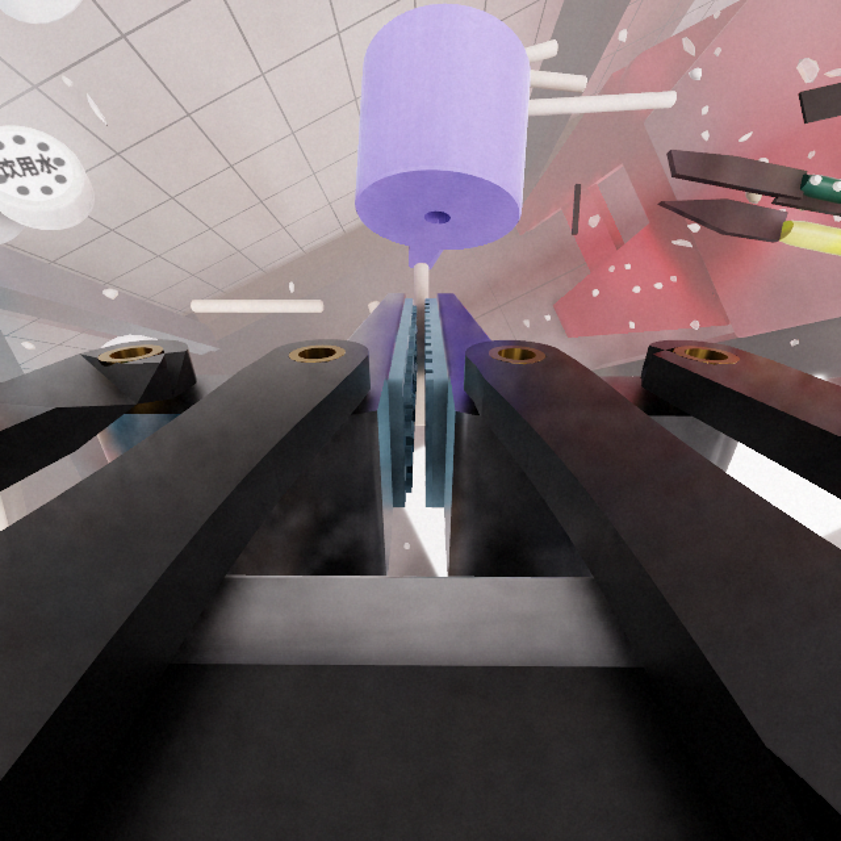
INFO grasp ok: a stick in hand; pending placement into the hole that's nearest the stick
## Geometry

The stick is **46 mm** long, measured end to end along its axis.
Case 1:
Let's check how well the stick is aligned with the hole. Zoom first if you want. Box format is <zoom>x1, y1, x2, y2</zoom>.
<zoom>290, 120, 510, 340</zoom>
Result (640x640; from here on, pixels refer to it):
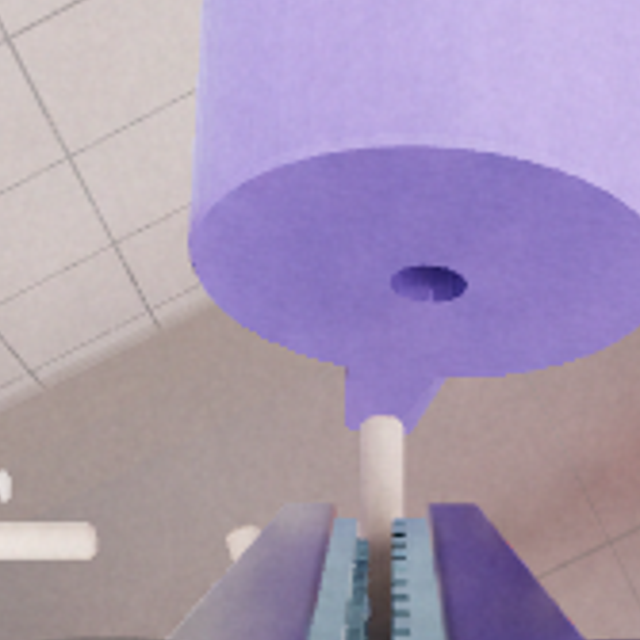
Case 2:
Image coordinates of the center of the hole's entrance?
(428, 284)
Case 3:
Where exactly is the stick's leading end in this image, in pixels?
(382, 421)
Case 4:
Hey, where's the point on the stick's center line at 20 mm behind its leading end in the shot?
(381, 623)
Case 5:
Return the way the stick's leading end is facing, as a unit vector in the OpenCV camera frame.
[0.00, -1.00, 0.01]
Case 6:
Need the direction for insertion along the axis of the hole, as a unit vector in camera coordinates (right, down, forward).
[0.06, -1.00, -0.02]
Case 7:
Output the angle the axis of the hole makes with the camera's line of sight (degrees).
65 degrees
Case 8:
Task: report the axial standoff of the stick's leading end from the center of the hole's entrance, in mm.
8.7 mm
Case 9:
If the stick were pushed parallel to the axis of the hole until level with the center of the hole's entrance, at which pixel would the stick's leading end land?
(387, 332)
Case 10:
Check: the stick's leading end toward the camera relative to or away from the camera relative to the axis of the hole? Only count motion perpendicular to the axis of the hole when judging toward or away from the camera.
away
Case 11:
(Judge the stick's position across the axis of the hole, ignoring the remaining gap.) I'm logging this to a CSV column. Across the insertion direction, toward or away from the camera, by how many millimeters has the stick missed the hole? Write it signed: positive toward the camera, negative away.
-10.4
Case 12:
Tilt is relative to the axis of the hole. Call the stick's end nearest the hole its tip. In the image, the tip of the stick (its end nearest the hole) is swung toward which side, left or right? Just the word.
left
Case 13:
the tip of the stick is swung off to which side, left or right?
left
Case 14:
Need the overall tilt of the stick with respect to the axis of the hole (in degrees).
4 degrees
